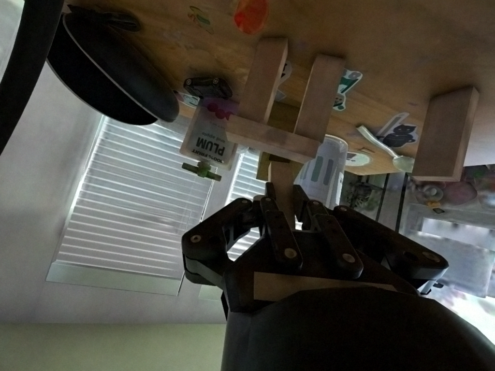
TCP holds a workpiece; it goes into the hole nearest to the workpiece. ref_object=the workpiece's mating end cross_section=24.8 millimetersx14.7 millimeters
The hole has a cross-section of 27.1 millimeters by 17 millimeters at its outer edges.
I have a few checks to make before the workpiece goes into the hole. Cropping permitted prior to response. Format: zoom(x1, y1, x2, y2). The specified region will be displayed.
zoom(220, 120, 320, 220)
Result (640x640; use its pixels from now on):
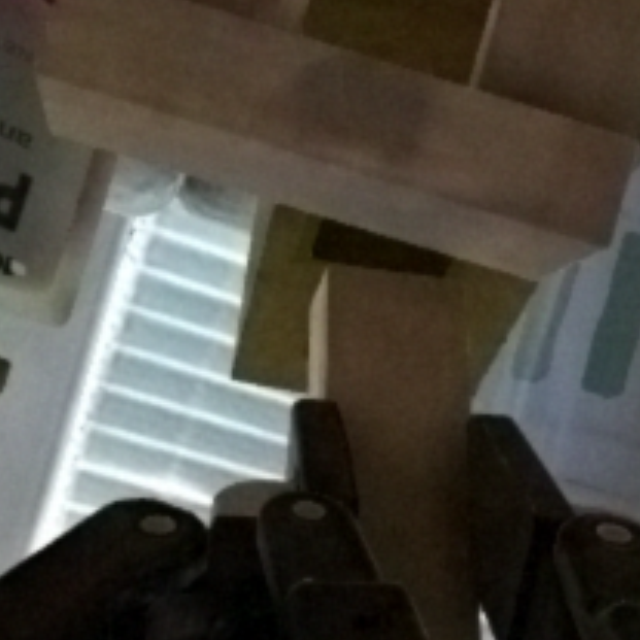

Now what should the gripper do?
Tilt the workpiece's tail end 2° left and 11° to the near side, pivoting on its leading end. Shift the workpiece 4.4 mm to the far side. Then push it straight in.

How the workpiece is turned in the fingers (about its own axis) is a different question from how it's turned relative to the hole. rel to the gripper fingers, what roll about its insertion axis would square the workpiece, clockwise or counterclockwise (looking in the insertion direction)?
counterclockwise

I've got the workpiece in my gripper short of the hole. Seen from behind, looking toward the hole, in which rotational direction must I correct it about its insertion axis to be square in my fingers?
Counter-clockwise
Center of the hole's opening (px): (387, 240)
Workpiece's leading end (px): (386, 292)
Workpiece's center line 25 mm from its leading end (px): (386, 416)
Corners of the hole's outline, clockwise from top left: (328, 195), (470, 221), (442, 281), (309, 257)
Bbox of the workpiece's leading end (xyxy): [309, 261, 467, 320]
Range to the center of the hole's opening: 20.8 cm
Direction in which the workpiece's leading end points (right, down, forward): [0.08, -0.90, 0.42]
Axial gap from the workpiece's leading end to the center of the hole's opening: 17.9 mm
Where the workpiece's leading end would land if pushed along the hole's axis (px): (388, 223)
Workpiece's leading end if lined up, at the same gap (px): (384, 308)
